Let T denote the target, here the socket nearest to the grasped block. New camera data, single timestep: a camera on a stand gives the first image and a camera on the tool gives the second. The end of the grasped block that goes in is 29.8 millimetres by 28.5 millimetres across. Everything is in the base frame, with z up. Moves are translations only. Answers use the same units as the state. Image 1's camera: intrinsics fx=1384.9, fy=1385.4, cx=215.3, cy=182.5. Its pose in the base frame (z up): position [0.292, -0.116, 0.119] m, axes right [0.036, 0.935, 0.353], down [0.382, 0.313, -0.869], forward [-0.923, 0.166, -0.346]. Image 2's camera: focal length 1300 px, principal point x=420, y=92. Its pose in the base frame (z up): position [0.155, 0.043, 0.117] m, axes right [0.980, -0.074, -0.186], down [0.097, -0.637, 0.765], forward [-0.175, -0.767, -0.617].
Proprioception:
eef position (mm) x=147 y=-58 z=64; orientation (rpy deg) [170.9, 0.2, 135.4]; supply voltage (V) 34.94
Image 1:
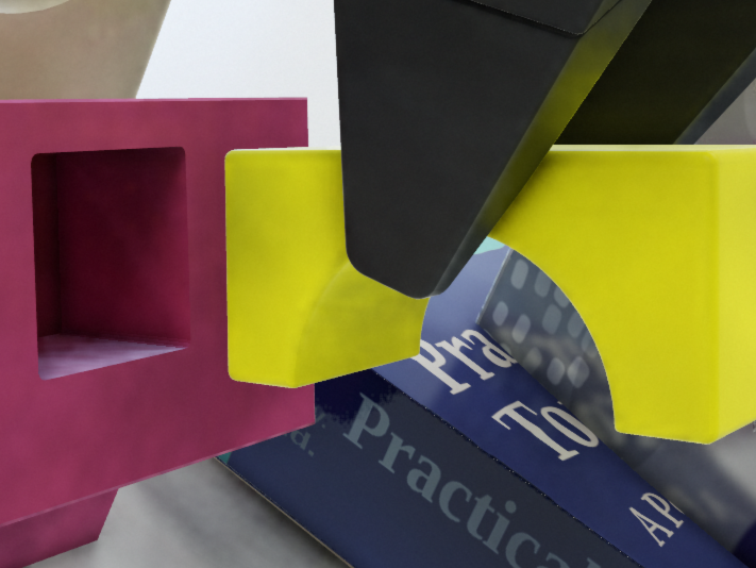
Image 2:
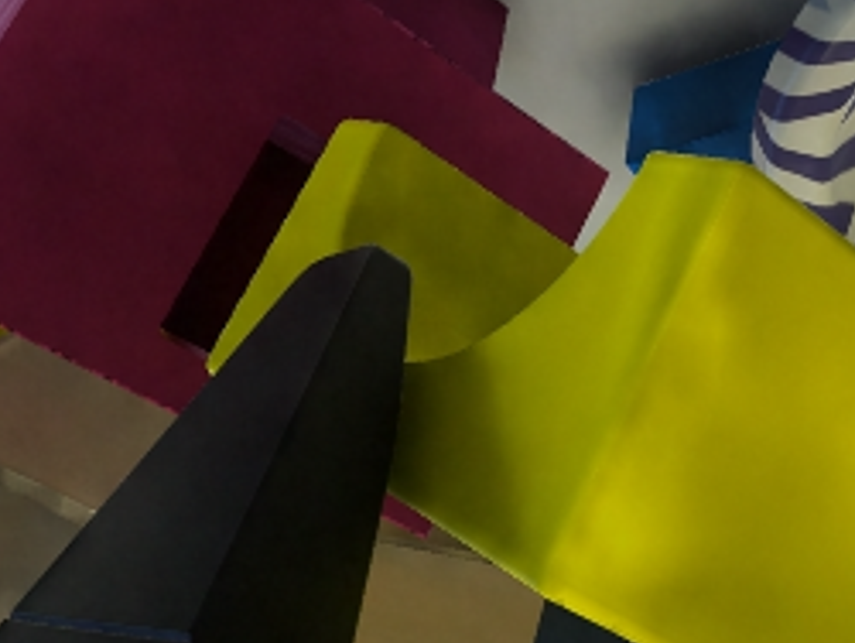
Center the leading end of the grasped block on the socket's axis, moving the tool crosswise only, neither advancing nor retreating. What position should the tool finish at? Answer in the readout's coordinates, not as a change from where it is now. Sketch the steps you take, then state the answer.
Now at x=147 y=-58 z=64
Move by x=4 y=-3 z=-1
x: 147 + 4 = 151
y: -58 - 3 = -61
z: 64 - 1 = 63
Answer: x=151 y=-61 z=63
